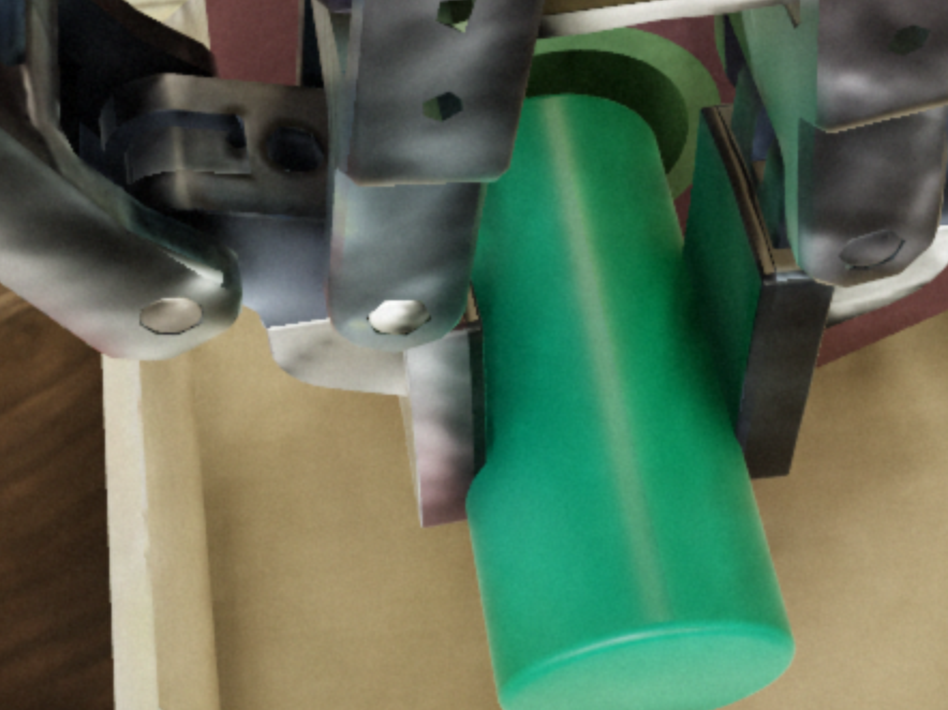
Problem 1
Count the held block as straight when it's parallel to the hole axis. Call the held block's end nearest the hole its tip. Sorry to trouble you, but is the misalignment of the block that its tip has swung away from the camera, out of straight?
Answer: No

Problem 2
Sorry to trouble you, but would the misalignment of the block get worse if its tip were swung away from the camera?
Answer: No

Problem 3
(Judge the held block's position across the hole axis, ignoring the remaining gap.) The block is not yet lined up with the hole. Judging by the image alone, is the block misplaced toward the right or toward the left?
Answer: Toward the left

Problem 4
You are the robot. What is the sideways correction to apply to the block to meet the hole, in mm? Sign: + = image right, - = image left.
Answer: +1.9 mm

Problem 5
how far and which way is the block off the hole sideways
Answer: 1.9 mm left
